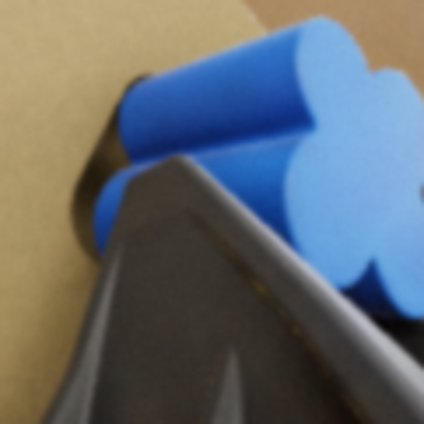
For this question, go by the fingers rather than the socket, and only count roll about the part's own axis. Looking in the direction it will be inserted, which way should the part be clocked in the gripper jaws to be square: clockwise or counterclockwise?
Clockwise
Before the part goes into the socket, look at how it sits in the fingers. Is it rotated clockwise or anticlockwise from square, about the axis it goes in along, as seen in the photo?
It's rotated anticlockwise from square.
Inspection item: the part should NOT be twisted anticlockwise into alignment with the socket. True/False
True
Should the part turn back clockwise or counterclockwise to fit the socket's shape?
clockwise
